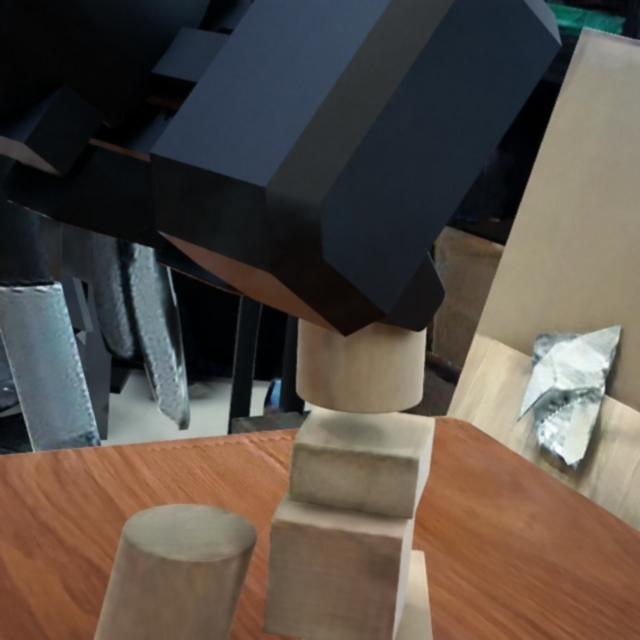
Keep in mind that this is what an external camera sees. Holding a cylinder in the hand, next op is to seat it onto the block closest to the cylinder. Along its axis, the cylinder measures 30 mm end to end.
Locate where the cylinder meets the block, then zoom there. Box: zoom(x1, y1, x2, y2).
zoom(230, 270, 510, 550)
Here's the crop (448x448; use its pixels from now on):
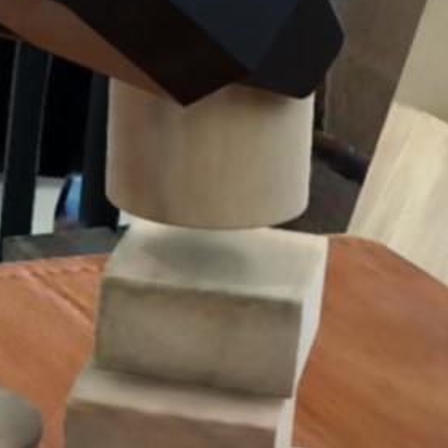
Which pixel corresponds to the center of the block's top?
[217, 252]
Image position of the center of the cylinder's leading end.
[206, 199]
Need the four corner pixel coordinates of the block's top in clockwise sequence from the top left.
[138, 207], [329, 235], [304, 302], [97, 270]
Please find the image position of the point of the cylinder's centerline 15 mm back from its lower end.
[212, 98]
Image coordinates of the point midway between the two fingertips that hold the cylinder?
[240, 45]
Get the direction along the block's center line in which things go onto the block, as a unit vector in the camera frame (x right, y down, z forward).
[-0.09, 0.96, 0.27]
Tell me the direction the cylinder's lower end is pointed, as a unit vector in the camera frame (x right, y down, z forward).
[-0.05, 0.97, 0.25]
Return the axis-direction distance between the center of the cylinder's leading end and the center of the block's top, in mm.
8 mm
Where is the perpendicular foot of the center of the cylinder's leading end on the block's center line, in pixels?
[223, 198]
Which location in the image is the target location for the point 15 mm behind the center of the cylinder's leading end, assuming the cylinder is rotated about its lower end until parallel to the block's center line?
[216, 99]
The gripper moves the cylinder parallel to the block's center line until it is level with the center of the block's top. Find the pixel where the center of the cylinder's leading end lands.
[200, 253]
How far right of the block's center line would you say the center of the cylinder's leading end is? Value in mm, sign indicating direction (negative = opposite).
-2
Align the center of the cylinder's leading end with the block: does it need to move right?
Yes
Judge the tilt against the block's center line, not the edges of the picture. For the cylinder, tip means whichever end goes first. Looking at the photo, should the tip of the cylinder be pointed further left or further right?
It should be pointed further left.
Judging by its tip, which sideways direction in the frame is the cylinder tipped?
Right
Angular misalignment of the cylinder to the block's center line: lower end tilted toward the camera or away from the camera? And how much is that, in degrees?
Toward, 1°
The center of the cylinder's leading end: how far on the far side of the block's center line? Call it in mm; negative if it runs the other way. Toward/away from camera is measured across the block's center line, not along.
-1
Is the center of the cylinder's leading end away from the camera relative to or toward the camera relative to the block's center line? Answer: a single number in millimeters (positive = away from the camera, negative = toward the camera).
-1
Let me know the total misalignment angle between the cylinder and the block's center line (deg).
2°
